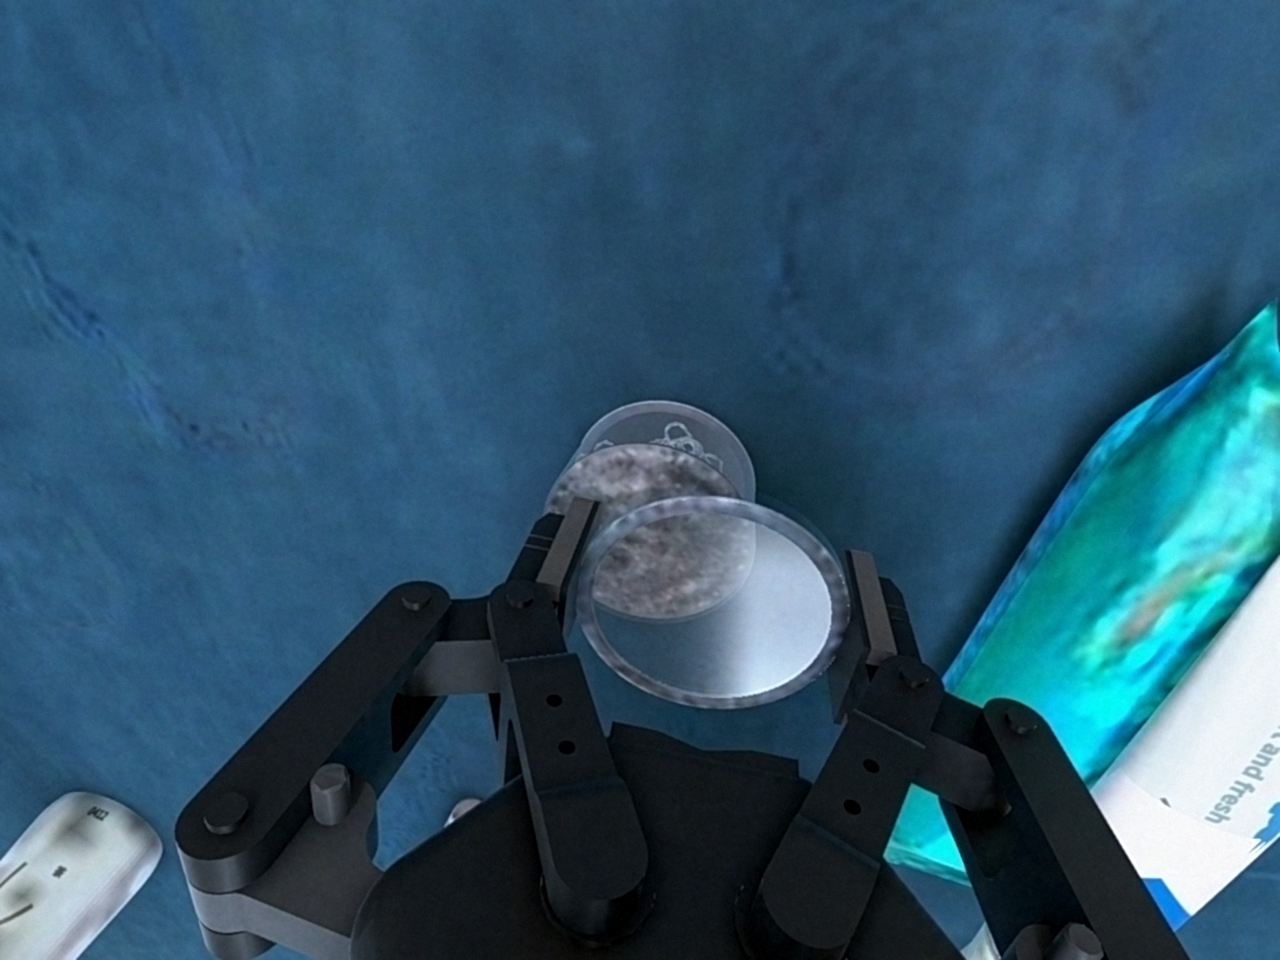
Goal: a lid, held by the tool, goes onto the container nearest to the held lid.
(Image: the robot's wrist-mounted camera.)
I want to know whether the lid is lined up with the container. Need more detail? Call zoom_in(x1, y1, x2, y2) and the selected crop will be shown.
zoom_in(530, 280, 1120, 870)
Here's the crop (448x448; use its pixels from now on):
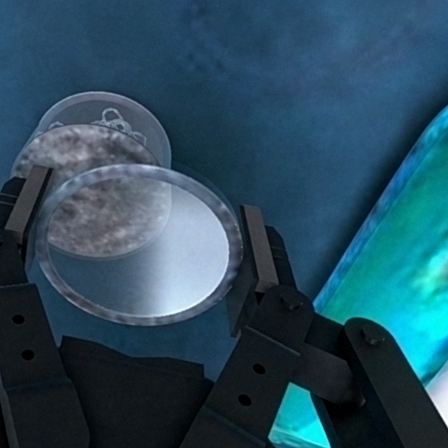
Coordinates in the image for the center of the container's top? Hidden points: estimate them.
(89, 195)
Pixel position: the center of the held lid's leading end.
(136, 239)
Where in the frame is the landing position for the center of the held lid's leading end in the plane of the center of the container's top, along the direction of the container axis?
(145, 184)
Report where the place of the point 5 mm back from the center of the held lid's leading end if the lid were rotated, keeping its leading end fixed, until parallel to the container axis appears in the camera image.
(135, 250)
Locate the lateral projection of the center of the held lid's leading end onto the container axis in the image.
(73, 249)
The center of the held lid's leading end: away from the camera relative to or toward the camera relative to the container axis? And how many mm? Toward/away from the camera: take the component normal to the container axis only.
9.7 mm toward
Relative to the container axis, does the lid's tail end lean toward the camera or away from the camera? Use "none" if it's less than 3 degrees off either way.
none
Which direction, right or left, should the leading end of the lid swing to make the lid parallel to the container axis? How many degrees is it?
1 degree right
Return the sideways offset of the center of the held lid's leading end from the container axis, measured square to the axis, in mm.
20.7
